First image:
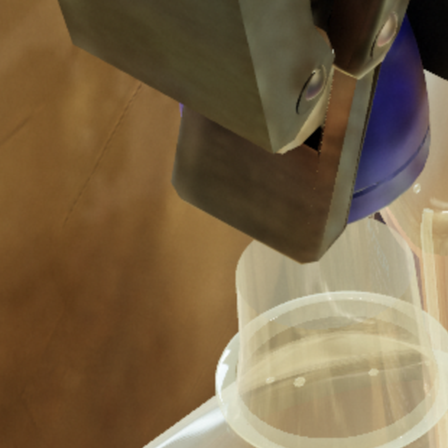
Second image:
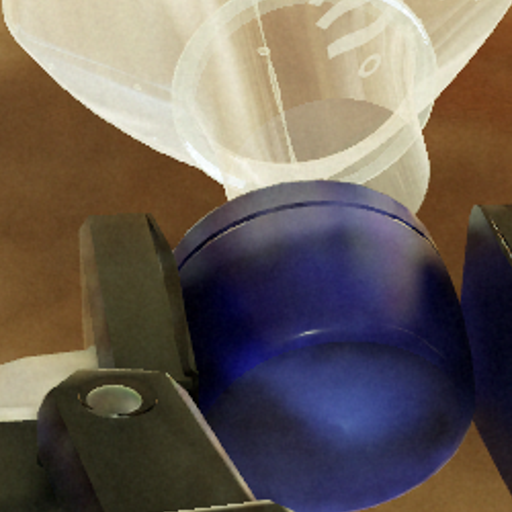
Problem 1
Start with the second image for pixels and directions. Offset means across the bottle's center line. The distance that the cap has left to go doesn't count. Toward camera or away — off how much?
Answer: 1.8 mm away from the camera.
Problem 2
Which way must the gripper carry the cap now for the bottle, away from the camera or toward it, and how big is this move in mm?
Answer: Toward the camera, 1.8 mm.
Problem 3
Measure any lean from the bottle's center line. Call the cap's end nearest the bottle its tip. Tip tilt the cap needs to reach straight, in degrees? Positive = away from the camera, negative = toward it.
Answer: +4°
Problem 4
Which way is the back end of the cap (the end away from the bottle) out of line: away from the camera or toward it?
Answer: Away from the camera
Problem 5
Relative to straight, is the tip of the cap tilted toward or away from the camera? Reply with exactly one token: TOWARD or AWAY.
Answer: TOWARD
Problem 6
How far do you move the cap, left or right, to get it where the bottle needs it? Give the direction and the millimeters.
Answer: 5.9 mm right
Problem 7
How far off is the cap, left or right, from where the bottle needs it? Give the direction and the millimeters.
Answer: 5.9 mm left
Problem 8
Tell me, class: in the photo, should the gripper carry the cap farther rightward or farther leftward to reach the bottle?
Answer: It should carry it farther rightward.
